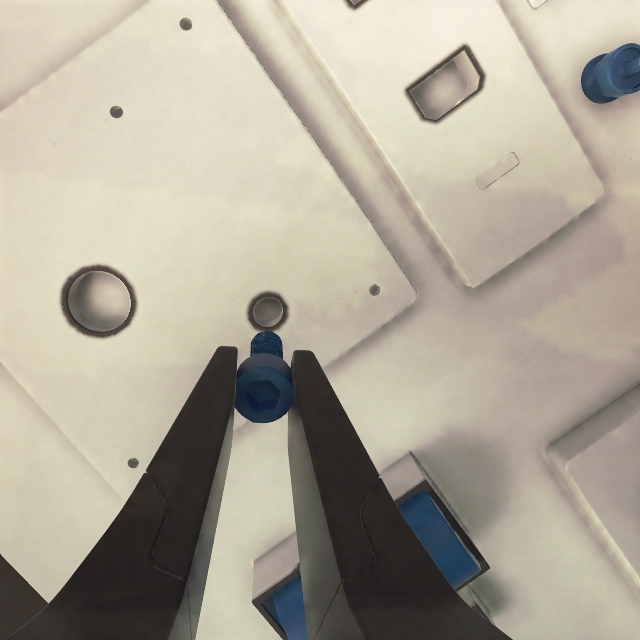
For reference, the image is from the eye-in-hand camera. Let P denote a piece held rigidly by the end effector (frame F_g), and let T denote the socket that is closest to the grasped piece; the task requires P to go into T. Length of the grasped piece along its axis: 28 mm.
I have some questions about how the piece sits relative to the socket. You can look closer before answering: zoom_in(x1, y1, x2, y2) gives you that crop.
zoom_in(210, 280, 360, 430)
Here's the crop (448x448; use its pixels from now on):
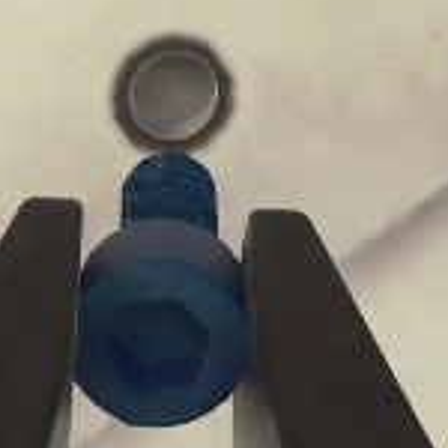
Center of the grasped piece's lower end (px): (169, 194)
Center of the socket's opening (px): (172, 97)
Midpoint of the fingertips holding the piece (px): (144, 246)
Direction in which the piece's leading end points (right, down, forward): [-0.07, -0.32, 0.94]
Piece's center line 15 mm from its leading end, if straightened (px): (168, 240)
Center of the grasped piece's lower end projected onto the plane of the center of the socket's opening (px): (170, 125)

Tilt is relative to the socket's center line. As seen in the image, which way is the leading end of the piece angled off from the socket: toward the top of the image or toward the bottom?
top

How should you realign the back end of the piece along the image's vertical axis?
Tilt it up

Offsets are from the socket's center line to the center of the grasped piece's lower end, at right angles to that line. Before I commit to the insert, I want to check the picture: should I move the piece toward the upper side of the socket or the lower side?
Move it toward the upper side in the picture.
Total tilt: 8°
